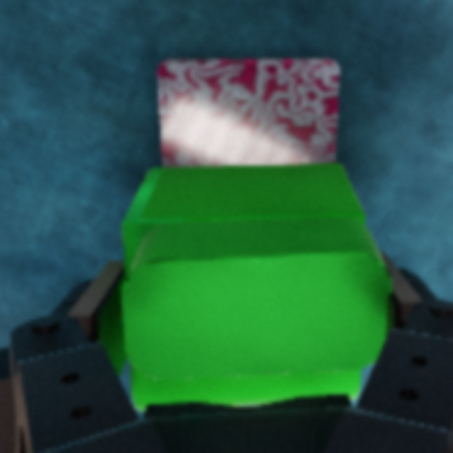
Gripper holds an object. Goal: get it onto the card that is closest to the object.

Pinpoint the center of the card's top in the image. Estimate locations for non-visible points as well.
(250,184)

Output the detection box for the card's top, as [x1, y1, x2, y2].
[156, 58, 341, 298]

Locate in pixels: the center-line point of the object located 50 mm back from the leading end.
(246,370)

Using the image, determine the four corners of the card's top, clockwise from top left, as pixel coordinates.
(156,59), (341,58), (329,291), (168,298)

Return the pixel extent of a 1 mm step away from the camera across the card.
2.7

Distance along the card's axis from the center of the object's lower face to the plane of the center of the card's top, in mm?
10 mm

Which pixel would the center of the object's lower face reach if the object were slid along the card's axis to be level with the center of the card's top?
(247,237)

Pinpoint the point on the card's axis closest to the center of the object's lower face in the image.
(250,200)

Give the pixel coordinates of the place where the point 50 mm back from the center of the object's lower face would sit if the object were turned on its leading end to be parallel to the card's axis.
(250,389)

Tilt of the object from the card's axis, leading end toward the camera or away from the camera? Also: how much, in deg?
Away, 6°

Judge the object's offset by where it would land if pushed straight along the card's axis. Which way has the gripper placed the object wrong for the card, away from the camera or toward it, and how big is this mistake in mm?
Away from the camera, 20 mm.

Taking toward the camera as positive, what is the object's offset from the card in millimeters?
-20 mm

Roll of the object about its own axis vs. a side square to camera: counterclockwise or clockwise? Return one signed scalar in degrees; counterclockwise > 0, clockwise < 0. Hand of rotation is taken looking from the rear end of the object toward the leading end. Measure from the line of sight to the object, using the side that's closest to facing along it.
1

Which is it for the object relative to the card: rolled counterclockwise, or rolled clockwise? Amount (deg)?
Counterclockwise, 1°
